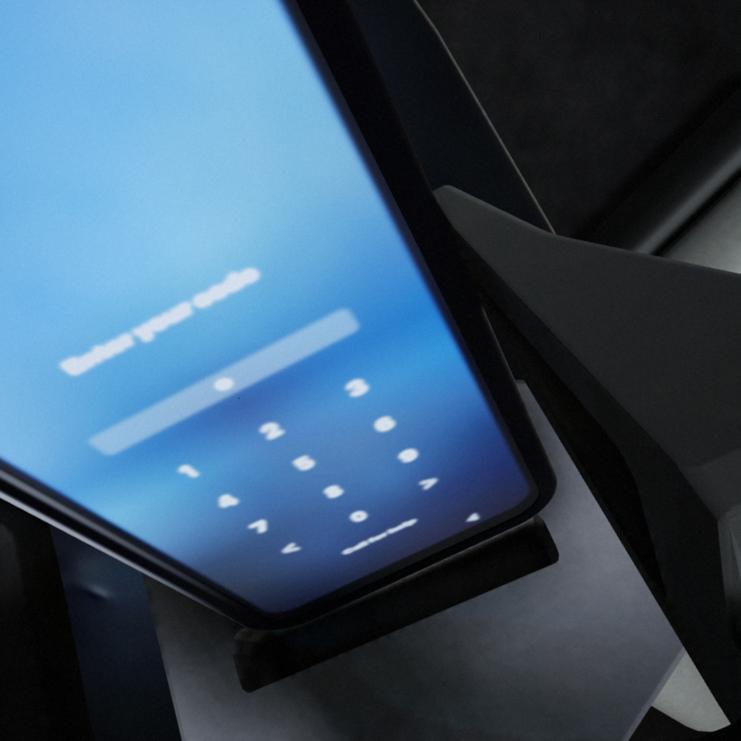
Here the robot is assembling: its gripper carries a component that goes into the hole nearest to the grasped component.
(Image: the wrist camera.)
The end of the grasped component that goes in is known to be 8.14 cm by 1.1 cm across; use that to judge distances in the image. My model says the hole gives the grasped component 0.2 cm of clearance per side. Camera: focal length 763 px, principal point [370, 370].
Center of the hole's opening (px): [390, 598]
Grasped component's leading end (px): [408, 556]
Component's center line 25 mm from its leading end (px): [370, 519]
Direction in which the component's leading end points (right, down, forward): [0.37, 0.52, 0.77]
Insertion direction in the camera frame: [0.20, 0.37, 0.91]

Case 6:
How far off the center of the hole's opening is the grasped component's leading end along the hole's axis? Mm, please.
Can't tell exactly when looking along the axis: about 0 to 18 mm. A side view would help.
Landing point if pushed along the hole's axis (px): [411, 560]
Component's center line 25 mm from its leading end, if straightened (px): [390, 539]

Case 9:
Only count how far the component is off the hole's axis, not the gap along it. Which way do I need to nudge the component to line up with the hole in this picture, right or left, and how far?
Left, 6 mm

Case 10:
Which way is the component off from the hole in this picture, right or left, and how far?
Right, 6 mm

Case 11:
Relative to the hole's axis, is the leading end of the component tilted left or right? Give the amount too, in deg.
Right, 10°

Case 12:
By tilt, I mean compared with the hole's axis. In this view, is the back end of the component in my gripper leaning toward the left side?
Yes

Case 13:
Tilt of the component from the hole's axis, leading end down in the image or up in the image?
Down

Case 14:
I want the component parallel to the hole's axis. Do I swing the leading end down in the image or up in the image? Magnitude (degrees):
Up, 11°

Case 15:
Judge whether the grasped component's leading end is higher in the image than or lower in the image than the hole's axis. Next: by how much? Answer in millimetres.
Higher, 9 mm

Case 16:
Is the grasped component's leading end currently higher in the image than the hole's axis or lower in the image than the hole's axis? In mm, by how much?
Higher, 9 mm
